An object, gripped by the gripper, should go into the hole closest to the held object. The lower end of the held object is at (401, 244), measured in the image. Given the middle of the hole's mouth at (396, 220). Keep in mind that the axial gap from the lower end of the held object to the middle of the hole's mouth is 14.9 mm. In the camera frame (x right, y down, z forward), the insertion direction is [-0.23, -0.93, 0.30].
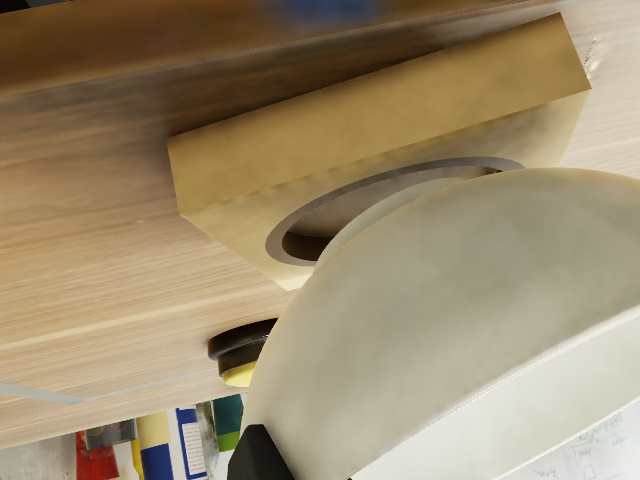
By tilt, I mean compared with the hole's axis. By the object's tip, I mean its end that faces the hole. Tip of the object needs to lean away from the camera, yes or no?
No
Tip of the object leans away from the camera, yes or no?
Yes
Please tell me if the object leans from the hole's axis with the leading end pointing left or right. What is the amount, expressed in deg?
Left, 14°
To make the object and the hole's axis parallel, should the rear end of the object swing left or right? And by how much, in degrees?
Left, 14°
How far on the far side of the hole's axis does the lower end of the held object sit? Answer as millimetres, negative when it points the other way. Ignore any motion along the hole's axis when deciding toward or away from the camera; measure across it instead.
-22.5
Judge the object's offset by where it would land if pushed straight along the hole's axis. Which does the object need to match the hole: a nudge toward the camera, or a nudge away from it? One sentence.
It needs a nudge away from the camera.
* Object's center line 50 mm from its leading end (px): (490, 392)
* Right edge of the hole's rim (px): (512, 187)
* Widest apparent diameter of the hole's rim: 239 px
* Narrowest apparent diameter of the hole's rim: 72 px
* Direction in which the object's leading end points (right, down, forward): [-0.41, -0.77, 0.49]
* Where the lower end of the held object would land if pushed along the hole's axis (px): (388, 199)
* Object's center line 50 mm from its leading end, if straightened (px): (449, 412)
